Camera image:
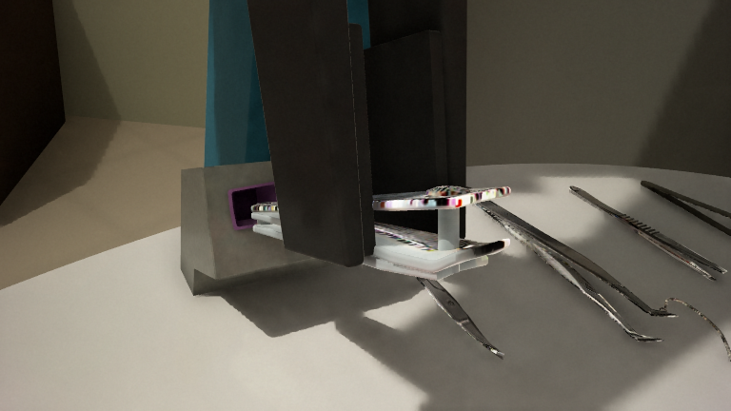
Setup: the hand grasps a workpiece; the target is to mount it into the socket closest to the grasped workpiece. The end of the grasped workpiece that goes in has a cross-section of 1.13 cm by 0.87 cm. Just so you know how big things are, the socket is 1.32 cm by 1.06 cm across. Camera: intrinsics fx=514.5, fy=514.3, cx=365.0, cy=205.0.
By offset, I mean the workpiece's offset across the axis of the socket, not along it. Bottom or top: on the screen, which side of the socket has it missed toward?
bottom
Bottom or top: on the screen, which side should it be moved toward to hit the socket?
top
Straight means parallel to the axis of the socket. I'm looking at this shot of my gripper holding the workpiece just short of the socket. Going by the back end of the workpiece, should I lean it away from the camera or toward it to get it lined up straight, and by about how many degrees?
Toward the camera, 6°
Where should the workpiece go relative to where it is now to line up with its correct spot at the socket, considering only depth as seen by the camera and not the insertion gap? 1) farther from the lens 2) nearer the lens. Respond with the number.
2
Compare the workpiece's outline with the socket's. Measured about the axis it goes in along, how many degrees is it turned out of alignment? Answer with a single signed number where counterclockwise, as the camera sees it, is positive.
-3 degrees
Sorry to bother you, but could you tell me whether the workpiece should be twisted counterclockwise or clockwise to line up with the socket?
Counterclockwise
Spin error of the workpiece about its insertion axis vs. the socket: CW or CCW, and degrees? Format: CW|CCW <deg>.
CW 3
